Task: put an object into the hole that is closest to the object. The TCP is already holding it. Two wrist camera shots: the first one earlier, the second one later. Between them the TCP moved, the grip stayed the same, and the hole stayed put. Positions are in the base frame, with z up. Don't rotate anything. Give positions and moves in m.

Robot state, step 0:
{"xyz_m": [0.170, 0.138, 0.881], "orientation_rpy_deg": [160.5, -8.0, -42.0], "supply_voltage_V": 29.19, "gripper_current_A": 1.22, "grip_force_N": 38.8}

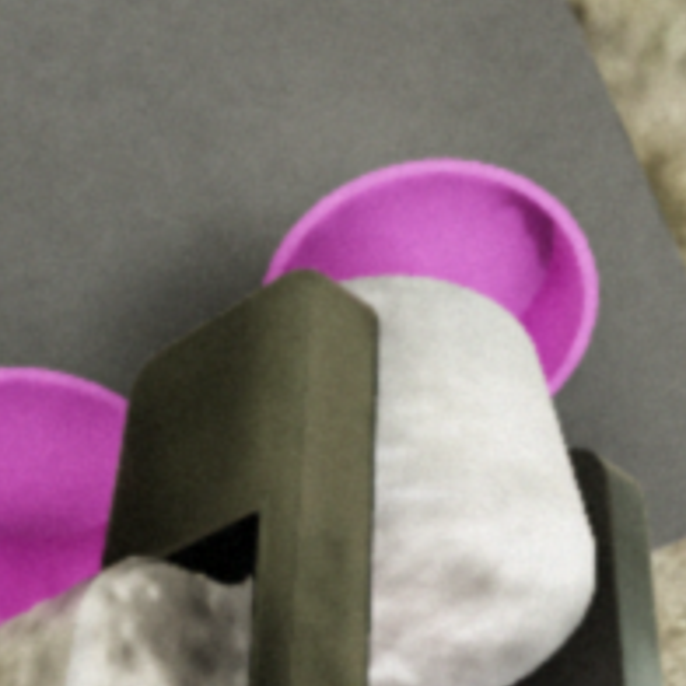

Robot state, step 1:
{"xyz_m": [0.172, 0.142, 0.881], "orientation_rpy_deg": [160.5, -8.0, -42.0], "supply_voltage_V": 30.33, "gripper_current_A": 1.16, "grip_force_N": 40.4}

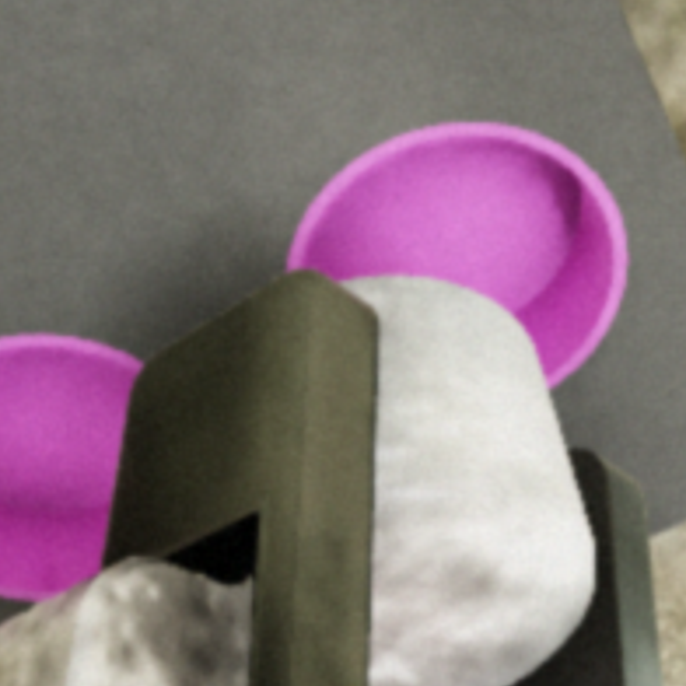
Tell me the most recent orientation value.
[160.5, -8.0, -42.0]
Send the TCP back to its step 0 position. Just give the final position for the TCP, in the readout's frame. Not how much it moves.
[0.170, 0.138, 0.881]
